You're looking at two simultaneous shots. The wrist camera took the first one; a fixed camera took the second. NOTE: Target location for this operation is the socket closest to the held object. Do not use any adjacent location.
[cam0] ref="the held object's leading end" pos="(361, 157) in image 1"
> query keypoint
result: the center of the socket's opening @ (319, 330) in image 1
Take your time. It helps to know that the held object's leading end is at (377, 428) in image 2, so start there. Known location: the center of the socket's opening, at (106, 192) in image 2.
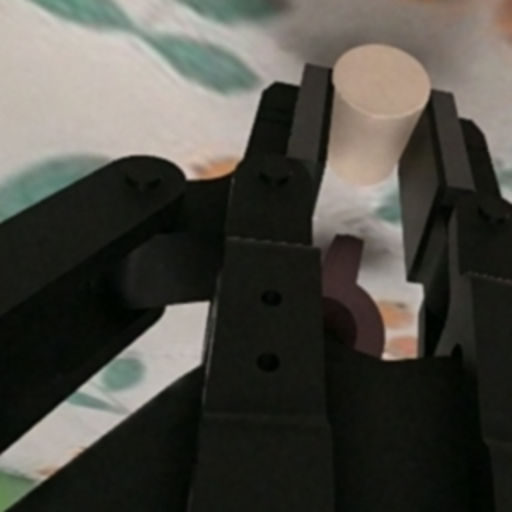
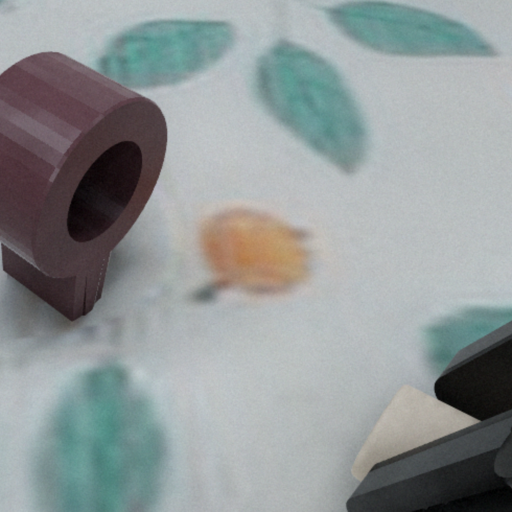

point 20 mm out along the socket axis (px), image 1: (330, 290)
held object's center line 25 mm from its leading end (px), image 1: (380, 84)
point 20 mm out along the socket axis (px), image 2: (201, 251)
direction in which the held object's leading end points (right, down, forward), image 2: [-0.75, -0.45, 0.49]
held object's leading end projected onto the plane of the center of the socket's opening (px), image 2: (103, 245)
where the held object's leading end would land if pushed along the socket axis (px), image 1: (328, 283)
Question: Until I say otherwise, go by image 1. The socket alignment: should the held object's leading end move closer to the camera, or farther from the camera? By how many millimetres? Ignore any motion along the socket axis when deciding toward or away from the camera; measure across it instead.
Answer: closer, 13.6 mm
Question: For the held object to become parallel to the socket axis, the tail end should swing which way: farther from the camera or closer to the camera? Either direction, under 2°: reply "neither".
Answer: farther
